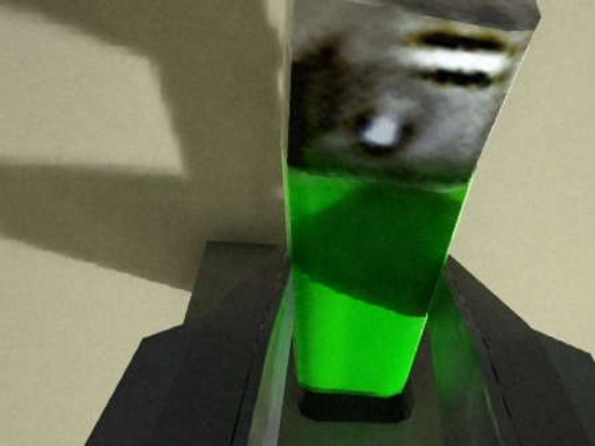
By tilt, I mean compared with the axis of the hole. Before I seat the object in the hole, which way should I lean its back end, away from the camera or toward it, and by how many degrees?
Away from the camera, by 10 degrees.
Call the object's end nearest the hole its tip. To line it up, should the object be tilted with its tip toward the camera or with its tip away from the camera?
Tilt it 10° with its tip toward the camera.
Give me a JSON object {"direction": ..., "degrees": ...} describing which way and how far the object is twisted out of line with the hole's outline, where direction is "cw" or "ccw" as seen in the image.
{"direction": "cw", "degrees": 3}
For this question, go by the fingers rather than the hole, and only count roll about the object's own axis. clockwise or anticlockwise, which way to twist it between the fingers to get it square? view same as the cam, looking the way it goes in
anticlockwise
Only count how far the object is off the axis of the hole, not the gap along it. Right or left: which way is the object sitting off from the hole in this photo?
left
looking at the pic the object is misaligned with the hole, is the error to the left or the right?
to the left
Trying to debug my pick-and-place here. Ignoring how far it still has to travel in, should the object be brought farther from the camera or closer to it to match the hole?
Closer
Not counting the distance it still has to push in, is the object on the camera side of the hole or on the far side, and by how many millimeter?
On the far side, 1 mm.
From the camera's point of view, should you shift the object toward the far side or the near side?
The near side
